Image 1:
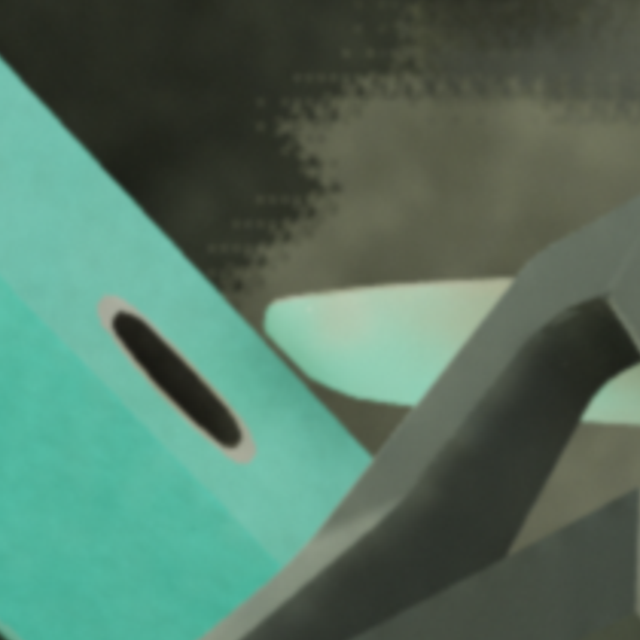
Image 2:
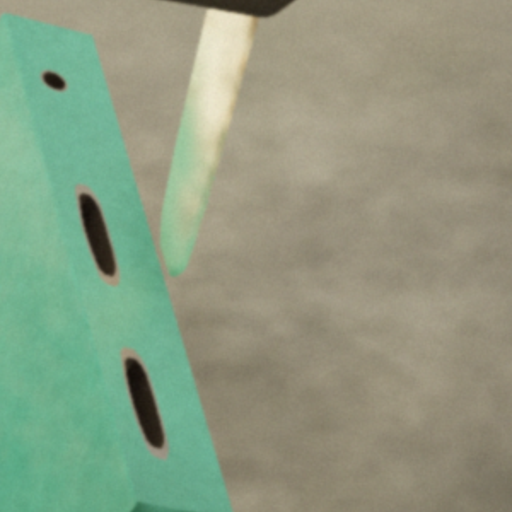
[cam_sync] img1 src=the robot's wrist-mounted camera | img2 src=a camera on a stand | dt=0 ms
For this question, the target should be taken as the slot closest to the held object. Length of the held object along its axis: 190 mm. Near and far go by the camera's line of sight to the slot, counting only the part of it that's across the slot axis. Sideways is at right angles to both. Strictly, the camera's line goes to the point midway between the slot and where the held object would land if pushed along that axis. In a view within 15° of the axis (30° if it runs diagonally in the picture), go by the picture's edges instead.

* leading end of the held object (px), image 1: (288, 351)
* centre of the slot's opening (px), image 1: (177, 381)
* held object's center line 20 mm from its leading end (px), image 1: (418, 349)
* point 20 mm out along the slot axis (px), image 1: (346, 335)
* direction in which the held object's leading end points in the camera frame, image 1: [-0.58, 0.07, 0.81]
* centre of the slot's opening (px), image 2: (96, 234)
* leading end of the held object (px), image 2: (167, 262)
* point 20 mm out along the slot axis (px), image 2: (165, 131)
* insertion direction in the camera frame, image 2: [-0.44, 0.67, 0.60]
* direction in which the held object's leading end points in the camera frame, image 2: [-0.18, 0.73, 0.66]
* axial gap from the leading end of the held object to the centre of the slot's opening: 2.9 mm
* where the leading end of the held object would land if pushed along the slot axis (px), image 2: (157, 277)
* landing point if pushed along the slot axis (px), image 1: (265, 357)
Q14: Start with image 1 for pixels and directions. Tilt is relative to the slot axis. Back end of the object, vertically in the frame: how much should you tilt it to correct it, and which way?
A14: 7°, up
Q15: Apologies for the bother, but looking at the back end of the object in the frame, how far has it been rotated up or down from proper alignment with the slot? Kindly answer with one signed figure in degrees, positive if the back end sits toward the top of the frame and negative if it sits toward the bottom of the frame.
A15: -7°
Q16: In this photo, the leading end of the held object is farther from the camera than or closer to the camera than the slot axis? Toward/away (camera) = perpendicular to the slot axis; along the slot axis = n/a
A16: farther
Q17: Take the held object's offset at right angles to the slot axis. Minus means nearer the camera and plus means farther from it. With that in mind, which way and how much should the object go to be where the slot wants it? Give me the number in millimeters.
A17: -10.1 mm
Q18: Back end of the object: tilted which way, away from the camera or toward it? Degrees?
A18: Toward the camera, 14°
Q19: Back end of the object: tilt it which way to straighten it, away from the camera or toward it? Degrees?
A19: Away from the camera, 14°
